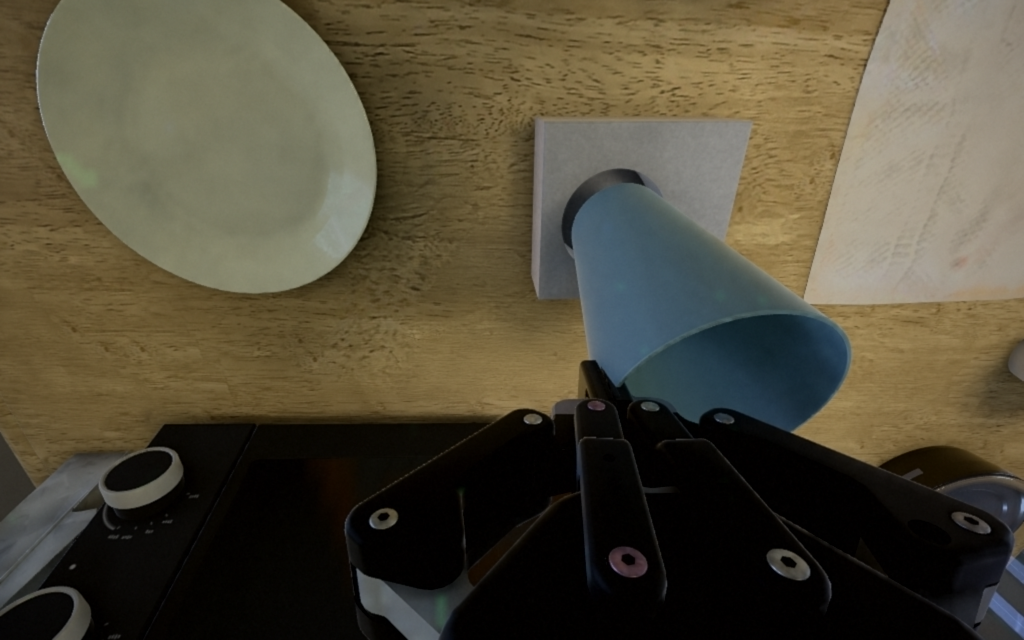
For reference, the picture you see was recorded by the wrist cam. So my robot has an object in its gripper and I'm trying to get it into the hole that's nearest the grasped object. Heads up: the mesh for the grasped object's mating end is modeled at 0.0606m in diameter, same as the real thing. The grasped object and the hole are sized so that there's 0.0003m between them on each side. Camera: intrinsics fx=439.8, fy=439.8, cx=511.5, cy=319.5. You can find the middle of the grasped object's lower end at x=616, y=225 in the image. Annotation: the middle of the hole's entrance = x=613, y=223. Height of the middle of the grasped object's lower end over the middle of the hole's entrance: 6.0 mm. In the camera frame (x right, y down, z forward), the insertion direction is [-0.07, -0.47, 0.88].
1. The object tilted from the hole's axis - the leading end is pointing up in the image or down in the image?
up

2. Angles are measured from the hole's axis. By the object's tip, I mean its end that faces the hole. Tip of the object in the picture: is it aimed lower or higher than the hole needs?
higher

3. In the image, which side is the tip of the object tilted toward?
Left

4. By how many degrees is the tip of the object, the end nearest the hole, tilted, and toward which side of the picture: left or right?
2.9° to the left

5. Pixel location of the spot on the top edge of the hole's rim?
x=619, y=168

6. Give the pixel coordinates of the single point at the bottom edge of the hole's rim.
x=608, y=272

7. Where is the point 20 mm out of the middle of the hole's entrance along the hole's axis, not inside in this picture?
x=623, y=233

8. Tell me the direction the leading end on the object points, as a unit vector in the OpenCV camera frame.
[-0.12, -0.66, 0.74]

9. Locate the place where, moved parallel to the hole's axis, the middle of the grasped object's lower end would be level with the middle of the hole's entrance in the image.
x=613, y=223

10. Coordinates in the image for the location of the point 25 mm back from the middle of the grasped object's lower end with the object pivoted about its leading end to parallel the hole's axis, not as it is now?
x=629, y=239

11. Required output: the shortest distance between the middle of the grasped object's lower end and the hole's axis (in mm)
0.2
